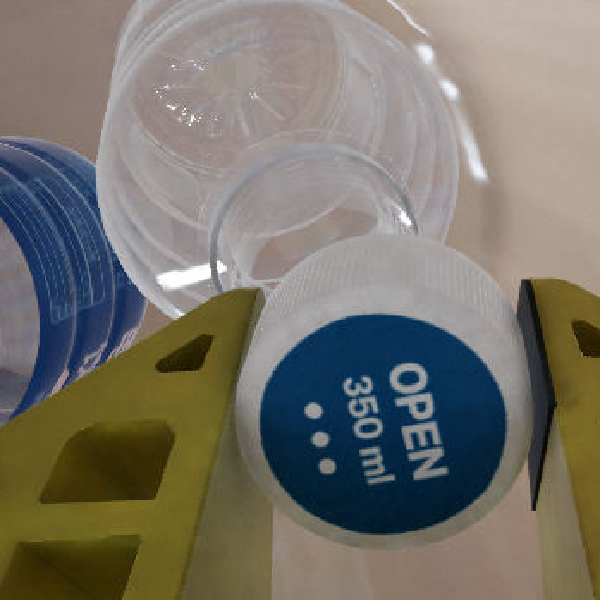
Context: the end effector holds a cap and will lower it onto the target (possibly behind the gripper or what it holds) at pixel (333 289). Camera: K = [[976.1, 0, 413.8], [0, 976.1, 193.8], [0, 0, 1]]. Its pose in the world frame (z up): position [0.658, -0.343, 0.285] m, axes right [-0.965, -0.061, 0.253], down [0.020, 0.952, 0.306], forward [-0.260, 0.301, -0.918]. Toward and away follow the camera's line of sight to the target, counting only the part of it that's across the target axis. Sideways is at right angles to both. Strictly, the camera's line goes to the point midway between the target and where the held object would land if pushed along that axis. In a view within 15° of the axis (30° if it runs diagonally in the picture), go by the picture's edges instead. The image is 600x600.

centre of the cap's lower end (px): (389, 360)
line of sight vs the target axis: 26°
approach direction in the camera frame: [-0.25, -0.31, 0.92]
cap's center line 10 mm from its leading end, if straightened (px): (411, 404)
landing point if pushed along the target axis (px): (353, 289)
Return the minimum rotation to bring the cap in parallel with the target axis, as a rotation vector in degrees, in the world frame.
[-1, -15, 0]
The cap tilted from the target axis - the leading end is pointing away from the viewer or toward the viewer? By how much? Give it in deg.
7° away
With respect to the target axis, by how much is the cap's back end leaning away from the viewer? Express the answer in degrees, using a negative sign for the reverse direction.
-7
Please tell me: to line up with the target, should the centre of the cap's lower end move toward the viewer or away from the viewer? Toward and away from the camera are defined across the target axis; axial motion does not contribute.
toward
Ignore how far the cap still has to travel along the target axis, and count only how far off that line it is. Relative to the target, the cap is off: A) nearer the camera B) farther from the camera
B
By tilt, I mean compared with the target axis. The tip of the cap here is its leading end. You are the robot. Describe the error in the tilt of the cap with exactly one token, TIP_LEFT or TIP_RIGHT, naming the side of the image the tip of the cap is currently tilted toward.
TIP_RIGHT
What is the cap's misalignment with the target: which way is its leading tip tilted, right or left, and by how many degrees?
Right, 14 degrees
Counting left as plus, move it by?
2.4 mm
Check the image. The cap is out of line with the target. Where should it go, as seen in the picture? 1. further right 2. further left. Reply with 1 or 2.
2
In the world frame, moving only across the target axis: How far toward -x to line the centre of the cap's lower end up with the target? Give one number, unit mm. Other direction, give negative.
-2.8
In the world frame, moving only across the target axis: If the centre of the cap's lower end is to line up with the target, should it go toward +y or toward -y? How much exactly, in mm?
0.2 mm -y
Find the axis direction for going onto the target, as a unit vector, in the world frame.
[0.00, 0.00, -1.00]
